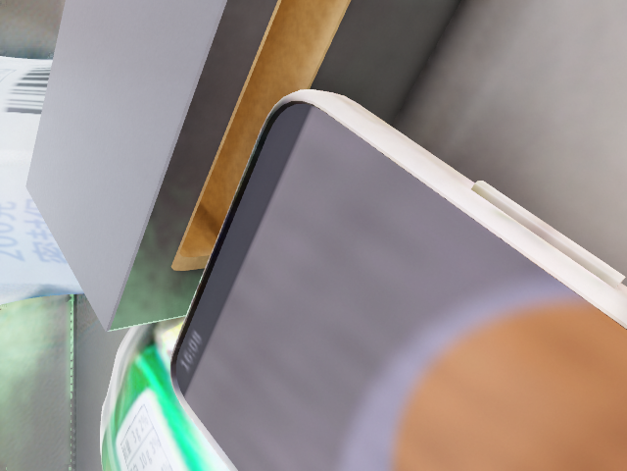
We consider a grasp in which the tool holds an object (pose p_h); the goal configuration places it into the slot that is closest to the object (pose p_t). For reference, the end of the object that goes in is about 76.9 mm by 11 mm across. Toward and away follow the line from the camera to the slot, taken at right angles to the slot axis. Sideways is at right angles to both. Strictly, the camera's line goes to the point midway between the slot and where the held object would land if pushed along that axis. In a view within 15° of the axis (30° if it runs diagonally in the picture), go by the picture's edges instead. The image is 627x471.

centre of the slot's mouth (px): (274, 97)
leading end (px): (228, 243)
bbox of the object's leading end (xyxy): [168, 97, 299, 358]
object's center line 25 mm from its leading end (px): (307, 324)
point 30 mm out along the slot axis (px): (374, 188)
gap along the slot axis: 8.3 mm
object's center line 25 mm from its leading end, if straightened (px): (297, 330)
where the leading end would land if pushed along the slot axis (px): (208, 219)
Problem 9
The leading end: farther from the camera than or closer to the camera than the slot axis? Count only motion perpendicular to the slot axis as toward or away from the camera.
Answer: farther
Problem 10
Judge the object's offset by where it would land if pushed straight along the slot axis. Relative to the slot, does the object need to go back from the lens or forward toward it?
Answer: Forward toward the lens, 13.3 mm.
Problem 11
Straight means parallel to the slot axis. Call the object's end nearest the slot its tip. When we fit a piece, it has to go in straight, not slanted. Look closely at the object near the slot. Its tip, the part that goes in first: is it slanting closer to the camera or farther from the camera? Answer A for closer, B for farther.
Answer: A
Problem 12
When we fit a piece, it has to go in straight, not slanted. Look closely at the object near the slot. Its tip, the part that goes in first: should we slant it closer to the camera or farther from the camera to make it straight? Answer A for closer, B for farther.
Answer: B
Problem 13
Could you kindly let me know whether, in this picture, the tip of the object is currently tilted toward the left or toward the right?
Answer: The tip is tilted toward the left.
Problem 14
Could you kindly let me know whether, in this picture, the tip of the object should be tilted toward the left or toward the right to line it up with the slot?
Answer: The tip should be tilted toward the right.
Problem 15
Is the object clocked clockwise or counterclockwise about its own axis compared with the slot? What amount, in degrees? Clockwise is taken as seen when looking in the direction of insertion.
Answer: 0.1° clockwise
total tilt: 5.4°
